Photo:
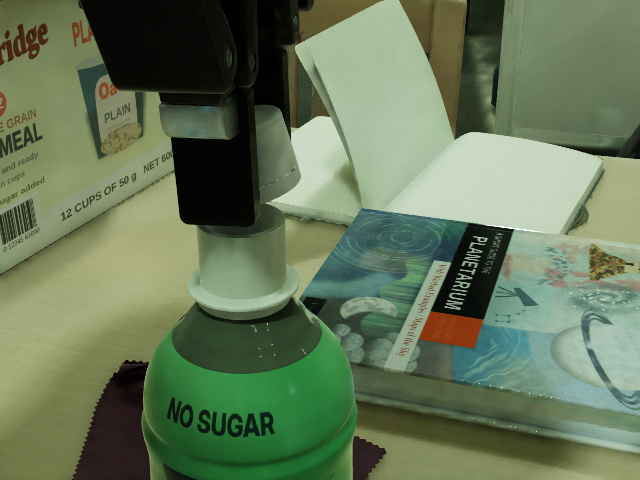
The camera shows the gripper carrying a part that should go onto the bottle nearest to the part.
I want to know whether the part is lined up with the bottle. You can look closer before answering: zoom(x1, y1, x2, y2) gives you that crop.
zoom(140, 120, 340, 320)
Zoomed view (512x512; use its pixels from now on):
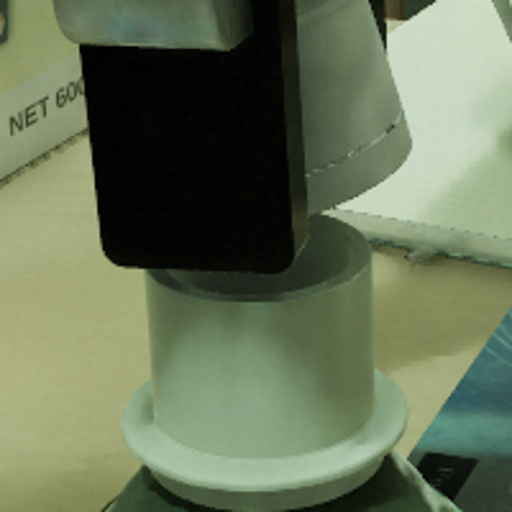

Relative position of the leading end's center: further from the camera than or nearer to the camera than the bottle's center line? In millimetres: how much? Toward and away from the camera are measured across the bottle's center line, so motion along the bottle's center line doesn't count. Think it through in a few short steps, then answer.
Leading end at (281, 179), bottle at (257, 252)
Gap along the axis ≈ 5.1 mm
Pushed straight on, it lands at (283, 220)
Its miss has a component of 30.5 px further from the camera
Scale that way ≈ 3.7 px/mm
Offset = 30.5 / 3.7 = 8.2 mm
=> 8.2 mm further

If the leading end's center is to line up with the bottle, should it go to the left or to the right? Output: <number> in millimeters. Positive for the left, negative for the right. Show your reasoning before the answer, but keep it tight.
Leading end at (281, 179), bottle at (257, 252)
Gap along the axis ≈ 5.1 mm
Pushed straight on, it lands at (283, 220)
Its miss has a component of 26.7 px to the right
Scale that way ≈ 8.97 px/mm
Offset = 26.7 / 8.97 = 3.0 mm
=> +3.0

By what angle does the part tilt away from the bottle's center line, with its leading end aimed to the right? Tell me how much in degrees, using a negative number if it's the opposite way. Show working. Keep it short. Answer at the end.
Leading end at (281, 179)
10 mm back along its center line: (256, 97)
If it were straight, that would be at (278, 95)
The difference has a component of 21.6 px to the left
At about 9.05 px/mm, that's 21.6 / 9.05 = 2.4 mm
Its top leans asin(2.4 / 10) = 14° that way, so its leading end points to the right
=> +14

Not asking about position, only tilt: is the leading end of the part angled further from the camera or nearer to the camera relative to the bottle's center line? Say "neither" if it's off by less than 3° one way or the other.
nearer

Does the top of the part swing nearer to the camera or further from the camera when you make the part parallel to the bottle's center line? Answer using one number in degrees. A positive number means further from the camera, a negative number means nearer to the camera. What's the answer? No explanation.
-4
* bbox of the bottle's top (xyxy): [143, 206, 372, 302]
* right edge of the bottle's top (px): (372, 247)
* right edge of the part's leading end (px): (412, 143)
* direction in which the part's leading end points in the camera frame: [0.25, 0.89, 0.38]
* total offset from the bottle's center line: 8.8 mm
